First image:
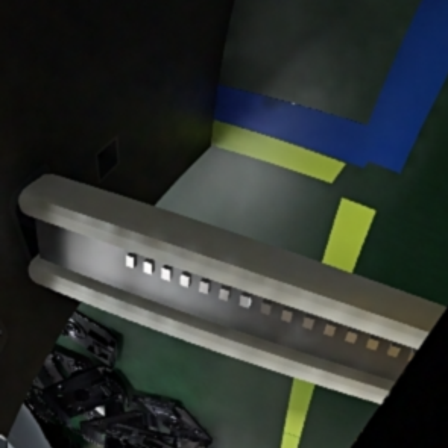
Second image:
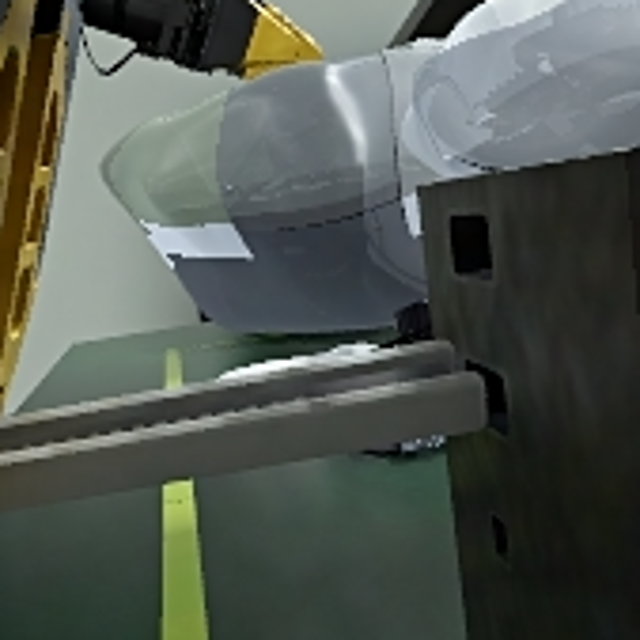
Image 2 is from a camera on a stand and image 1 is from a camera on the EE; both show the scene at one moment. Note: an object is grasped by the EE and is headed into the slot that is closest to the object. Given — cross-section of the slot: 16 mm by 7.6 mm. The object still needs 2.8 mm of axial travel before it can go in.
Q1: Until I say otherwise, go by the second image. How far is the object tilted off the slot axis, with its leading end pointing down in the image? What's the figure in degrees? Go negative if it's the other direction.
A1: -1
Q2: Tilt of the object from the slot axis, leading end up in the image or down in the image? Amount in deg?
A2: up, 1 degree
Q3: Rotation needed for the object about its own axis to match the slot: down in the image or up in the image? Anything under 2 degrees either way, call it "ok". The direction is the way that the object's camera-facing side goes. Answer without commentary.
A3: up
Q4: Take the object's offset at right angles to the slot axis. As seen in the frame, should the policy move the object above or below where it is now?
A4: Below
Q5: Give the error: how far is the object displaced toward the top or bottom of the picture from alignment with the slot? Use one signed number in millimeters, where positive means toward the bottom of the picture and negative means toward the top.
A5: -2.2 mm
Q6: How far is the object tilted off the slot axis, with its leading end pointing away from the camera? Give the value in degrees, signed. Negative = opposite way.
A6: -1
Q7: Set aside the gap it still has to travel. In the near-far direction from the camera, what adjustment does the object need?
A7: Move it farther from the camera.
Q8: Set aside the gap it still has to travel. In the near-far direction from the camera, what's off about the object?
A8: It's too near the camera.
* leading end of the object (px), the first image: (34, 226)
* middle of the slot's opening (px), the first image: (41, 227)
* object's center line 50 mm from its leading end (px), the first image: (339, 333)
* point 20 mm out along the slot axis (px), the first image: (132, 263)
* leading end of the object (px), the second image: (469, 380)
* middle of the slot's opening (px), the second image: (485, 396)
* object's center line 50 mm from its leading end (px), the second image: (64, 452)
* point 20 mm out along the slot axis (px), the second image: (324, 420)
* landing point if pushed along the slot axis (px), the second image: (493, 377)
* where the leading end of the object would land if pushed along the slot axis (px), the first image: (23, 222)
